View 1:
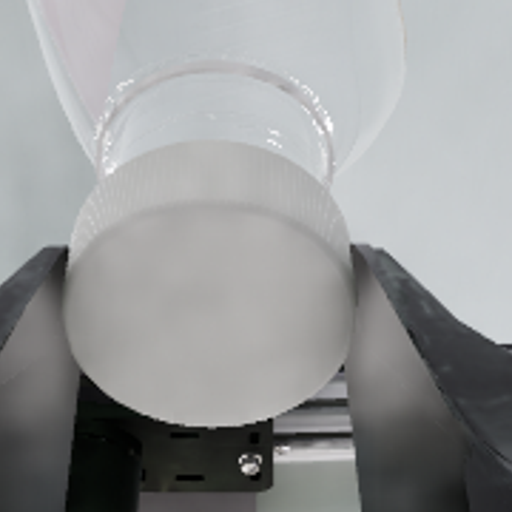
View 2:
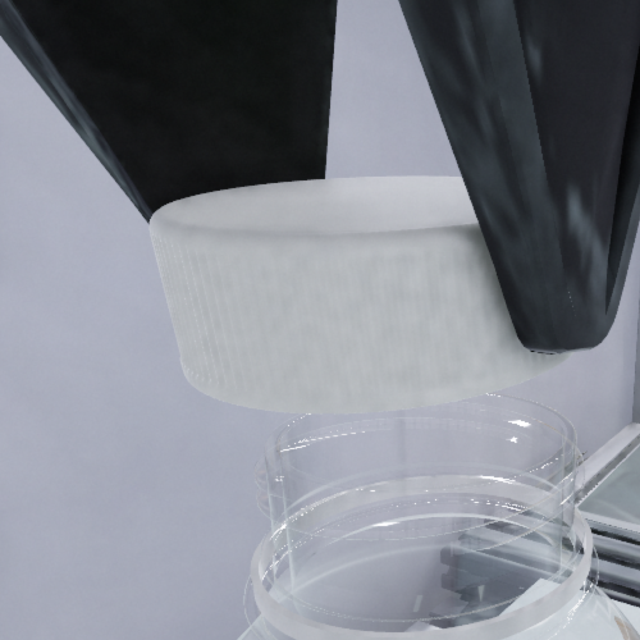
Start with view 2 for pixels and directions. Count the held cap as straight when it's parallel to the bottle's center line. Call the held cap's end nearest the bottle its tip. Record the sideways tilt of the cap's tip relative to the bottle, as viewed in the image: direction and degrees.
Right, 5°
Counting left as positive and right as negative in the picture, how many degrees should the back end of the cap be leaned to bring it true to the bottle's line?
-5°
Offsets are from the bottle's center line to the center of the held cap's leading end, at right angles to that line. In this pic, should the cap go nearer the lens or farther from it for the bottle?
Farther
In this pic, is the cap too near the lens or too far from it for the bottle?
Too near
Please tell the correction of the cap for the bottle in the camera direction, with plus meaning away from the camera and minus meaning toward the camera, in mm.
+3.5 mm
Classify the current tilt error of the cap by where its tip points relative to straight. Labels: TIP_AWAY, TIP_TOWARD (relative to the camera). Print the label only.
TIP_AWAY
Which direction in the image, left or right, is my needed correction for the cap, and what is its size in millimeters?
Right, 3.1 mm
